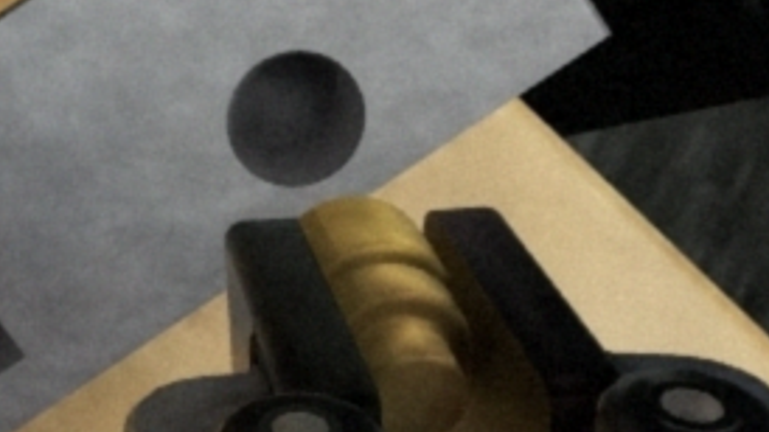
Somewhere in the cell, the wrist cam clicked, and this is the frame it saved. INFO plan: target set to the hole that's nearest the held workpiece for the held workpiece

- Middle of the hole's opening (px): (296,119)
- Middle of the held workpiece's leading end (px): (348,268)
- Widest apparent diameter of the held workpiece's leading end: 161 px
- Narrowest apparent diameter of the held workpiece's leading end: 143 px
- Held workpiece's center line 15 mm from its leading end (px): (389,345)
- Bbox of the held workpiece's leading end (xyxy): [269, 194, 427, 340]
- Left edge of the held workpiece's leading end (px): (267,269)
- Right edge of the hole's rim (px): (366,118)
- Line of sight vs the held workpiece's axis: 29.7 degrees
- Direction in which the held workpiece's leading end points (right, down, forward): [-0.04, -0.29, 0.96]
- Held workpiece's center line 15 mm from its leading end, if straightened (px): (389,335)
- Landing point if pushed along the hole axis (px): (278,153)
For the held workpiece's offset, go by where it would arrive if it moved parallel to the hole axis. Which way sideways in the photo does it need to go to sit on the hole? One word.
right
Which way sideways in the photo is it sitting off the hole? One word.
left
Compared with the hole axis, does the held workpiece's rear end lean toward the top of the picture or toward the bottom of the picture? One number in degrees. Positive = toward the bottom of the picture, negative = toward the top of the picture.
3.6
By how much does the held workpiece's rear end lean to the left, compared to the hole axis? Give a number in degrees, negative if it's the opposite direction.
-0.3
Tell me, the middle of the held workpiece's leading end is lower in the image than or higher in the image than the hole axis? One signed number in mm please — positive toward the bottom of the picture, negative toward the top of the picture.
4
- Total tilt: 3.6 degrees
